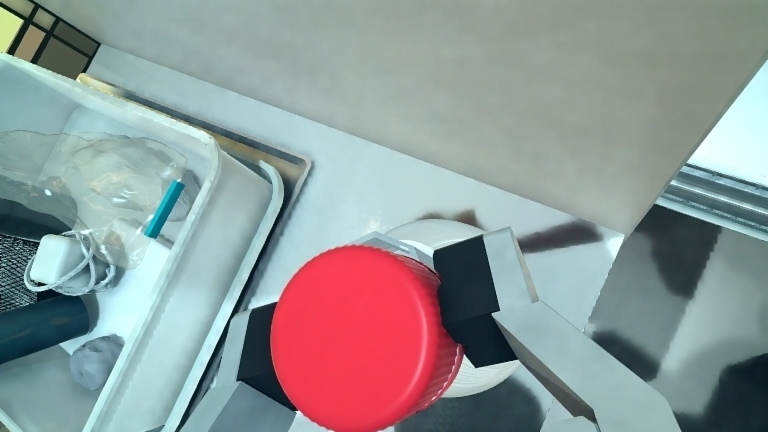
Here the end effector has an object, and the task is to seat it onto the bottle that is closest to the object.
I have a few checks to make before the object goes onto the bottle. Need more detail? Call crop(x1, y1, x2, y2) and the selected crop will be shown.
crop(210, 92, 550, 432)
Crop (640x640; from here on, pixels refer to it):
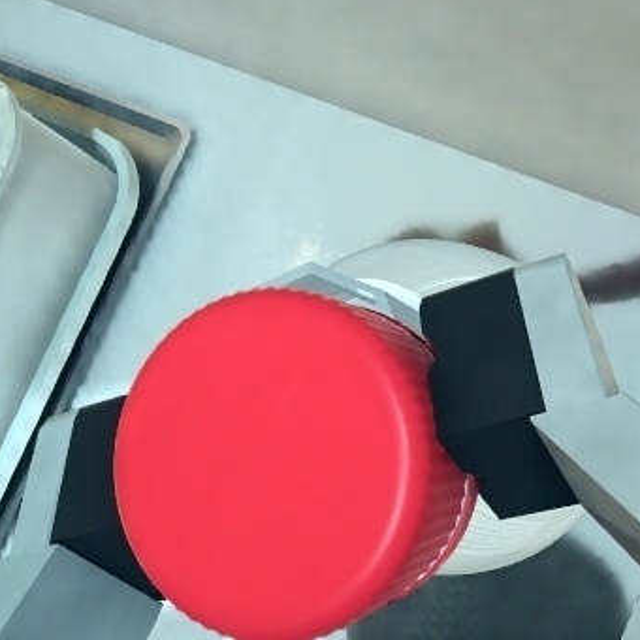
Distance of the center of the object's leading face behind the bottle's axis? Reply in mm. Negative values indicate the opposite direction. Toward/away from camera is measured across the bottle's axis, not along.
-6.5
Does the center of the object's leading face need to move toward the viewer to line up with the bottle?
No
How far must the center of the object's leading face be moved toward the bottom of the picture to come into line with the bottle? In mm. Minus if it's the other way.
-8.6
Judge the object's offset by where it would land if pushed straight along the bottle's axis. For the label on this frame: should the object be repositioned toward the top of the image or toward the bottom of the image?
Top
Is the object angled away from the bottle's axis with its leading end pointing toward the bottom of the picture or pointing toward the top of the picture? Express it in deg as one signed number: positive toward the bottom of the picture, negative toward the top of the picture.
-1
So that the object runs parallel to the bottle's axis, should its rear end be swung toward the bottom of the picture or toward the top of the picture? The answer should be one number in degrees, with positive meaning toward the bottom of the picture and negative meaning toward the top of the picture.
-1
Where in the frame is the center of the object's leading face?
(337, 452)
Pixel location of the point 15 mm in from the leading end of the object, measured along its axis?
(283, 456)
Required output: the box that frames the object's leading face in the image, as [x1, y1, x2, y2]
[209, 308, 482, 607]
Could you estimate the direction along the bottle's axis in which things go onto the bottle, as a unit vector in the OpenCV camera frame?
[0.34, 0.23, 0.91]
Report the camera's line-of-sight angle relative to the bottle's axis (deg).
22°
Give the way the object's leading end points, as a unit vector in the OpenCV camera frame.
[0.34, 0.21, 0.91]
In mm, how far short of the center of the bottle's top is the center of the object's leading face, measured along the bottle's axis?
3.9 mm
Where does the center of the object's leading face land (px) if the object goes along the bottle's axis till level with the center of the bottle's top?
(349, 452)
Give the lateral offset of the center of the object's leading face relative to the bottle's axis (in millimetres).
10.8 mm
